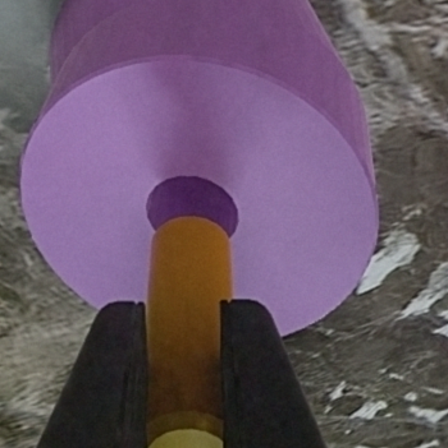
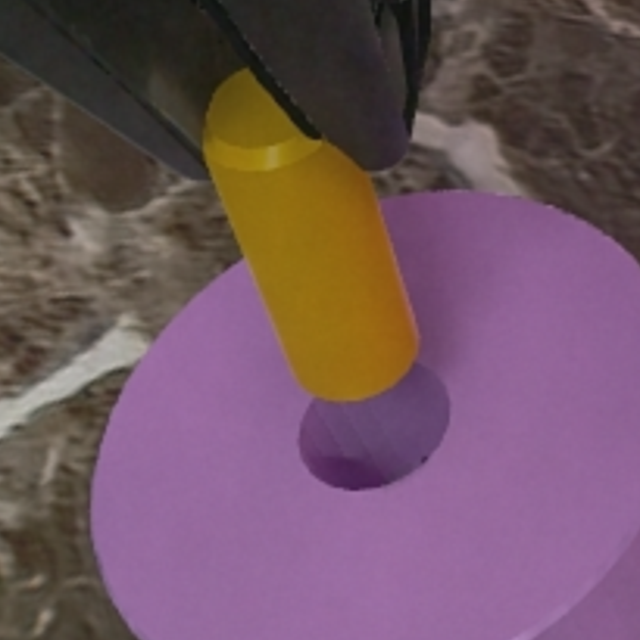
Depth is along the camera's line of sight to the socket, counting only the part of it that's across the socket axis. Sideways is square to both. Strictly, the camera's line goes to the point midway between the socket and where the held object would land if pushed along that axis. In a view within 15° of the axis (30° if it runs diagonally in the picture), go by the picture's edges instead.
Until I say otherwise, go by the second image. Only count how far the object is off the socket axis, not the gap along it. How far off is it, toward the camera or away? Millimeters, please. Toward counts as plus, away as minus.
-1 mm

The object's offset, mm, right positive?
2 mm

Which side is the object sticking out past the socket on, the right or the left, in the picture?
right

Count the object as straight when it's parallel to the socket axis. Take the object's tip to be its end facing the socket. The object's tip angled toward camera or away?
away

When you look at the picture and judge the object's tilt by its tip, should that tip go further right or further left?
The tip should go further right.

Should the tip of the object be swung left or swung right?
It should be swung right.

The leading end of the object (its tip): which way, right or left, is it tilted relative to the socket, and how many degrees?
Left, 6°
